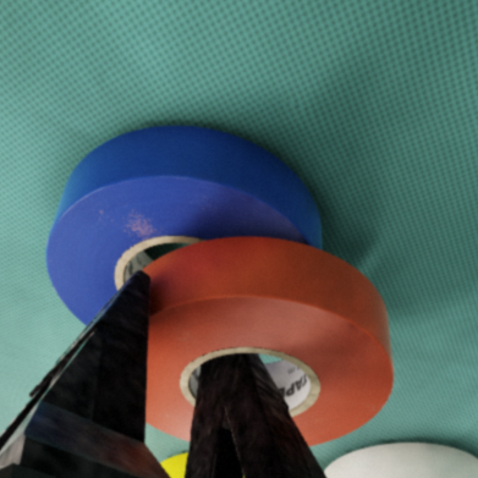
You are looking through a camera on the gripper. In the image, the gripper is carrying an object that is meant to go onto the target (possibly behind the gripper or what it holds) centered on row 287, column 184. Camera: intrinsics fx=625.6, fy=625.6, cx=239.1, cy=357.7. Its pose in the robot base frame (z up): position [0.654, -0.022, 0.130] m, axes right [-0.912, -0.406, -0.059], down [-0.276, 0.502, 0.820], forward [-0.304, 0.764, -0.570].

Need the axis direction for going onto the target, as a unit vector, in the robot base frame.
[0.00, 0.00, -1.00]
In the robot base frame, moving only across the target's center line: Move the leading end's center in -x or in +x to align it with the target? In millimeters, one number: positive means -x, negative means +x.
-23.1
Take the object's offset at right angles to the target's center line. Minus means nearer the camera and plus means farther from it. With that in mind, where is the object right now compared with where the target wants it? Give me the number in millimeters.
+13.5 mm
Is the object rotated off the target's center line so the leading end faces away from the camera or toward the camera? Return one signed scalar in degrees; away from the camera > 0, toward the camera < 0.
0
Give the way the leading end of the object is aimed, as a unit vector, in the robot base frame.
[0.01, 0.01, -1.00]
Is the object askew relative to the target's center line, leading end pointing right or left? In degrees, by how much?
left, 1°
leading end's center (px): (252, 332)
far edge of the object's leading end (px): (240, 400)
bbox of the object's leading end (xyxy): [119, 234, 387, 400]
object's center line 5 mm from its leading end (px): (251, 346)
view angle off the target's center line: 49°
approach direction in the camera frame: [0.06, -0.82, 0.57]
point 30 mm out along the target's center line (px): (170, 381)
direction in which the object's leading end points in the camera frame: [0.05, -0.82, 0.57]
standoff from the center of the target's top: 2.4 mm
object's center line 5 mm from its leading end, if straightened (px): (251, 346)
